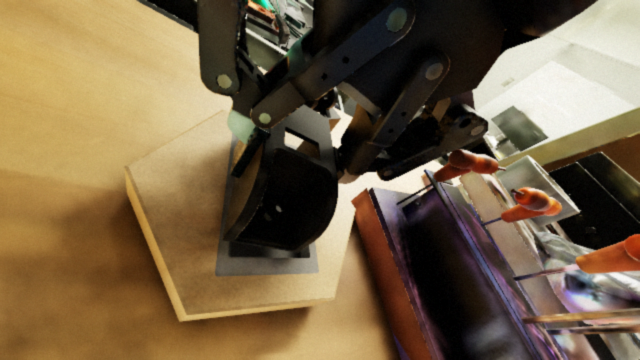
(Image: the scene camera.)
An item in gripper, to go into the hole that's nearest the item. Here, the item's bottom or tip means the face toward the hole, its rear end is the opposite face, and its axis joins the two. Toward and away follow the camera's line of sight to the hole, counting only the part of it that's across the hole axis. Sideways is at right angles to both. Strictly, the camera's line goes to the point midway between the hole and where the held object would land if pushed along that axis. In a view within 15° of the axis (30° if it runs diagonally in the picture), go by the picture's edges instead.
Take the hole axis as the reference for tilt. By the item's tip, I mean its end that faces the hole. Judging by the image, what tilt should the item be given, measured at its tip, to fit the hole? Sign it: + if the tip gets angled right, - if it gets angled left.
3.1°
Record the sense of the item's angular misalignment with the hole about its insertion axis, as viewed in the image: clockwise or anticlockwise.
clockwise
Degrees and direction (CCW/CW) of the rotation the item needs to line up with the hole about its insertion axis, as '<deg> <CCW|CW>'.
5.3 CCW
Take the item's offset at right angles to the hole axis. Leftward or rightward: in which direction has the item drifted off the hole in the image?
Leftward
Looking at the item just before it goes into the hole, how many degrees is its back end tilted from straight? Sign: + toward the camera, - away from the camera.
-2.6°
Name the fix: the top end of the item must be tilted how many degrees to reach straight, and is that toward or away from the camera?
2.6 degrees toward the camera
